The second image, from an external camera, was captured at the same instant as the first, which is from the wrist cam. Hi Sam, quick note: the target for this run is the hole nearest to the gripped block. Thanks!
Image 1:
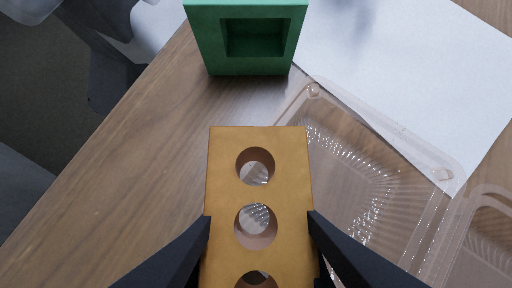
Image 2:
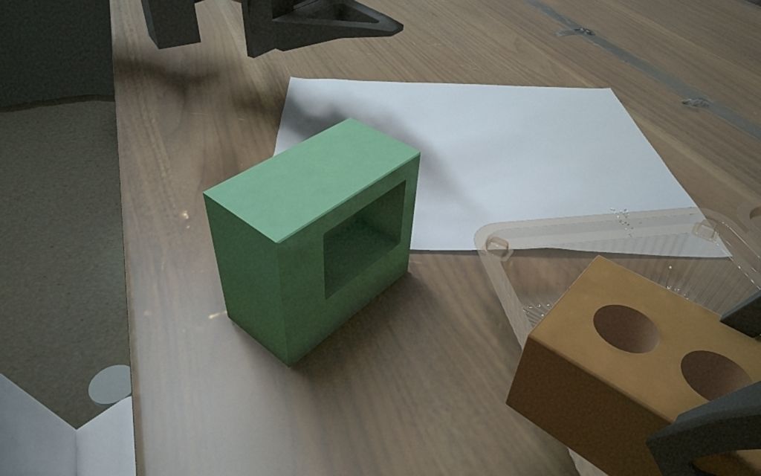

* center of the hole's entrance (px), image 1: (255, 40)
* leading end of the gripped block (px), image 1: (256, 136)
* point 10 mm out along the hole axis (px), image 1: (255, 49)
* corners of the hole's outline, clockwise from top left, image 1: (219, 18), (291, 18), (283, 57), (226, 57)
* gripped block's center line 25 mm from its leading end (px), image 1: (257, 175)
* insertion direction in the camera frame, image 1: [-0.02, -0.96, 0.28]
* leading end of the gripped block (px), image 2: (551, 327)
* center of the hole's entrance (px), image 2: (366, 239)
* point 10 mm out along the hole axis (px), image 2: (382, 249)
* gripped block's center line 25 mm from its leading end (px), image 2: (617, 366)
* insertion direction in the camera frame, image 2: [-0.76, -0.46, 0.47]
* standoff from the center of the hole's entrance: 91 mm
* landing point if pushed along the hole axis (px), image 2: (366, 218)
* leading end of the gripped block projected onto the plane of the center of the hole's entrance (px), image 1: (254, 26)

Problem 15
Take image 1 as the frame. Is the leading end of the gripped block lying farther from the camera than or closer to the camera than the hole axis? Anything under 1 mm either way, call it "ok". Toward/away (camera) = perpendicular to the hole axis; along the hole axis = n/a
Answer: closer

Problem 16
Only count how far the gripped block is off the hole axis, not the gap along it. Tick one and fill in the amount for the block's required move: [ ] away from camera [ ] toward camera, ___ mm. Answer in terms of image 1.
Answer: Away from camera, 13 mm

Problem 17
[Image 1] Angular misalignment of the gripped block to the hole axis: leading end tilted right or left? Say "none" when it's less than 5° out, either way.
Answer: none

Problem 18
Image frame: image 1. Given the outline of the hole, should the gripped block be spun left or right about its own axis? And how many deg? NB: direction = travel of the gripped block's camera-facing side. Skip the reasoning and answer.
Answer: 1° left

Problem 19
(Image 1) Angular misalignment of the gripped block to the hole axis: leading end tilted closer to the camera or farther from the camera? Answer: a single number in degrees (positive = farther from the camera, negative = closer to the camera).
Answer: 1
